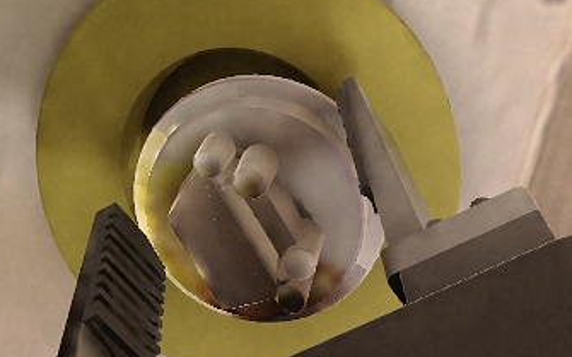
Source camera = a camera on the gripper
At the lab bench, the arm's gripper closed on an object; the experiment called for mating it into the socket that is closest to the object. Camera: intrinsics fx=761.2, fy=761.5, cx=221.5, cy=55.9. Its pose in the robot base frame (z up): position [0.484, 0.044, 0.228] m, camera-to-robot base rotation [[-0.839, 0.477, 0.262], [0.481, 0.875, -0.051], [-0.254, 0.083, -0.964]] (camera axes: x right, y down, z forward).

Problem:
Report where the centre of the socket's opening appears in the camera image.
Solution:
[232, 167]

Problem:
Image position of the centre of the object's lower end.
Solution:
[259, 197]

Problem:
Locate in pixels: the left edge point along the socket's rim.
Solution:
[119, 161]

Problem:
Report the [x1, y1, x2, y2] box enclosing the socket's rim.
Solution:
[119, 47, 354, 285]

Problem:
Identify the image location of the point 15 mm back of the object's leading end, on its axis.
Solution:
[249, 219]

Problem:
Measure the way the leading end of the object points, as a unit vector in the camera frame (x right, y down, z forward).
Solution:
[0.20, -0.18, 0.96]

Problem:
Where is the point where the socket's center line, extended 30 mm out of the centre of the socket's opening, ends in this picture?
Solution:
[204, 194]

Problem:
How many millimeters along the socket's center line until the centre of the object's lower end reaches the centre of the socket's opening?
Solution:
19.6 mm

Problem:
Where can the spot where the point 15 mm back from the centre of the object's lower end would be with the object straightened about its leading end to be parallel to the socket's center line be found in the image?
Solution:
[246, 213]

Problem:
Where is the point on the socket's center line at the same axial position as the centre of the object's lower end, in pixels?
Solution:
[214, 184]

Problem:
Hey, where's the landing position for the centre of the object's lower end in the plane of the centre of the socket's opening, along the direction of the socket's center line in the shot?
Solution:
[272, 180]

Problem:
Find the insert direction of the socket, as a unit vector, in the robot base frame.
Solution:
[0.00, 0.00, -1.00]

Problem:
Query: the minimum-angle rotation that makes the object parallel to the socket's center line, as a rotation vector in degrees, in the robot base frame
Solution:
[6, 0, 0]

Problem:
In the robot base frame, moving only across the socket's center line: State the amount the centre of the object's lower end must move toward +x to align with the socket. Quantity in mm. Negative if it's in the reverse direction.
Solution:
+9.2

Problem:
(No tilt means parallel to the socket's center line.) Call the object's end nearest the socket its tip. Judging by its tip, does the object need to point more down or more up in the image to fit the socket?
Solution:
down

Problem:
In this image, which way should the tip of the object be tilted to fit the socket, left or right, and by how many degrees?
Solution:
Right, 3 degrees

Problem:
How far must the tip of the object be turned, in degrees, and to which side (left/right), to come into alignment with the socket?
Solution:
3 degrees, right

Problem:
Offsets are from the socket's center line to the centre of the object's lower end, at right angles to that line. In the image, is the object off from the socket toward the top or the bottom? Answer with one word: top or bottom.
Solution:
bottom

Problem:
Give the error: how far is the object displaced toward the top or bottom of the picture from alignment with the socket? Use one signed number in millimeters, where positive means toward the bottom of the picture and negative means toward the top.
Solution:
+2.9 mm
